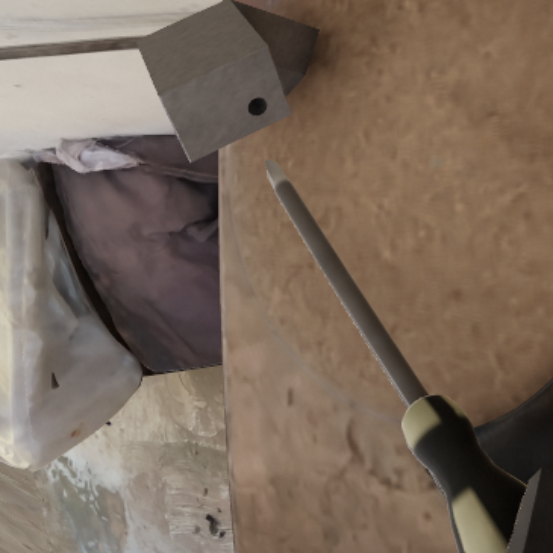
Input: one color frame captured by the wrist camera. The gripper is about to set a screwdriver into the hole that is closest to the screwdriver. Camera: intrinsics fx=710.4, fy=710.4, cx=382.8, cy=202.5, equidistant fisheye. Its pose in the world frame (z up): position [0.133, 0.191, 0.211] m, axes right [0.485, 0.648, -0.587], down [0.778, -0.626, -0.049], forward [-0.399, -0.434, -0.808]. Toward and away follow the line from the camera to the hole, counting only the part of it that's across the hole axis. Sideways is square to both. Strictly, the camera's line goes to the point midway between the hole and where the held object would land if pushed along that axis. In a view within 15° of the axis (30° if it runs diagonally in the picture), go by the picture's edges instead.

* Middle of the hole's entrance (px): (257, 106)
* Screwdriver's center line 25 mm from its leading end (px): (298, 213)
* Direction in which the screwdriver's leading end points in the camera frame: [-0.45, -0.59, 0.67]
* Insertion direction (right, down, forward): [-0.44, -0.55, 0.71]
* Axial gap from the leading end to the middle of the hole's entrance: 27.0 mm
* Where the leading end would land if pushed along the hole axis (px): (240, 117)
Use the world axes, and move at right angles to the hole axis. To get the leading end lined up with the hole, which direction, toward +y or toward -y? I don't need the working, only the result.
+y
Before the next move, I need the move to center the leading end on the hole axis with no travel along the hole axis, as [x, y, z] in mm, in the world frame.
[-0.4, 5.5, -3.5]
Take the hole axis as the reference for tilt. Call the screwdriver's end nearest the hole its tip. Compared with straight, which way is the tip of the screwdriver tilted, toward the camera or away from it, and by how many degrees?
Toward the camera, 3.0°
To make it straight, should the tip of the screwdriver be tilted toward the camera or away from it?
The tip should be tilted 3.0° away from the camera.
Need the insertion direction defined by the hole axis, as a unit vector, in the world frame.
[-0.93, -0.25, -0.28]
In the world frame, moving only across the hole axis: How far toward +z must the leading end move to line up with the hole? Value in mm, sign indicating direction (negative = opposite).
-3.5
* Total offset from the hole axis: 6.6 mm
